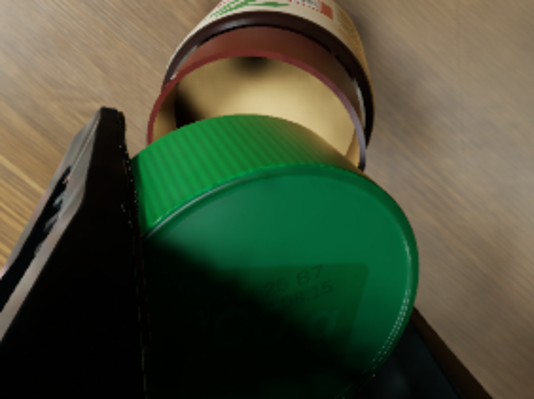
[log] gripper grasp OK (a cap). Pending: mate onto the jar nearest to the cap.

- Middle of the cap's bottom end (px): (227, 250)
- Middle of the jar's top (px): (251, 155)
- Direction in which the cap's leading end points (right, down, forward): [-0.28, -0.35, 0.90]
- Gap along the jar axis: 27.1 mm
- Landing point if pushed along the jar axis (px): (244, 187)
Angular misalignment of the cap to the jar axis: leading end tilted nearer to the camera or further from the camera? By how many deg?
Further, 10°
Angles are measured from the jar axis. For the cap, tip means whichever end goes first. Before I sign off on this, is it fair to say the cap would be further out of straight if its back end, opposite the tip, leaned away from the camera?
No
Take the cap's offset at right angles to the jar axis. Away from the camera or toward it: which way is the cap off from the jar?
away
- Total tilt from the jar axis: 29°
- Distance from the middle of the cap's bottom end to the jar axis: 10.6 mm
